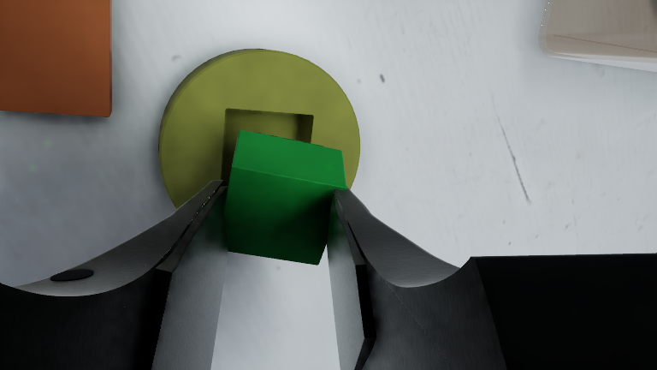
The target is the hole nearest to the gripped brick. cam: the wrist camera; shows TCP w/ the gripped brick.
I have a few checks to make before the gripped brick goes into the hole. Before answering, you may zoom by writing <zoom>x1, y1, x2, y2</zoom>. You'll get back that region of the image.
<zoom>160, 10, 370, 220</zoom>
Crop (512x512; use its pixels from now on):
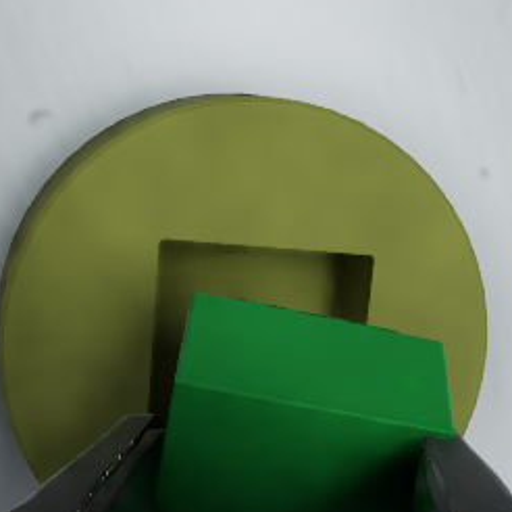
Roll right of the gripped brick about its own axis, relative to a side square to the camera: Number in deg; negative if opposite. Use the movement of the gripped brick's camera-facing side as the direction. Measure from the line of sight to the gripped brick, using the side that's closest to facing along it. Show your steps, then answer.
Across its leading end, its midline runs from (198, 375) to (391, 412)
Square to the camera, that would run from (197, 388) to (394, 400)
So it's rolled about 9° right
Final answer: 9
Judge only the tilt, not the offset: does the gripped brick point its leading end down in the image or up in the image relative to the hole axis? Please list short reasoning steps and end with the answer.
Leading end at (296, 394)
20 mm back along its center line: (291, 491)
If it were straight, that would be at (338, 438)
The difference has a component of 53.4 px down in the image
At about 7.86 px/mm, that's 53.4 / 7.86 = 6.8 mm
Its back end leans asin(6.8 / 20) = 20° that way, so its leading end points up in the image
Final answer: up
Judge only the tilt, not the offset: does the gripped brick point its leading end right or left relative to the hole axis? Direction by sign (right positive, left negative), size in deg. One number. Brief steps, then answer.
Leading end at (296, 394)
20 mm back along its center line: (291, 491)
If it were straight, that would be at (338, 438)
The difference has a component of 44.4 px left
At about 8.09 px/mm, that's 44.4 / 8.09 = 5.5 mm
Its back end leans asin(5.5 / 20) = 16° that way, so its leading end points right
Final answer: 16
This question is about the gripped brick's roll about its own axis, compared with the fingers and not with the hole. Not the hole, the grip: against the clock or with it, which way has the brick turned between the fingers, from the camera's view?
with
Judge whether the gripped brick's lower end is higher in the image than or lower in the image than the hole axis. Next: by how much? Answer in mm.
0.0 mm
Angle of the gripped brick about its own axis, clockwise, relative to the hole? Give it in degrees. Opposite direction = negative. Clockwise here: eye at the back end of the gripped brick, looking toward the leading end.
4
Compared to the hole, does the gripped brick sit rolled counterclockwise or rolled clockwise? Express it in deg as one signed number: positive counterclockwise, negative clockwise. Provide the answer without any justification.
-4
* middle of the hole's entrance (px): (261, 355)
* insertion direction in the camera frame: [-0.34, -0.29, 0.90]
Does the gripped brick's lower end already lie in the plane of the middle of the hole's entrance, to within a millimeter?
no
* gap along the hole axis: 22.7 mm
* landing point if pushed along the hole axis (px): (259, 355)
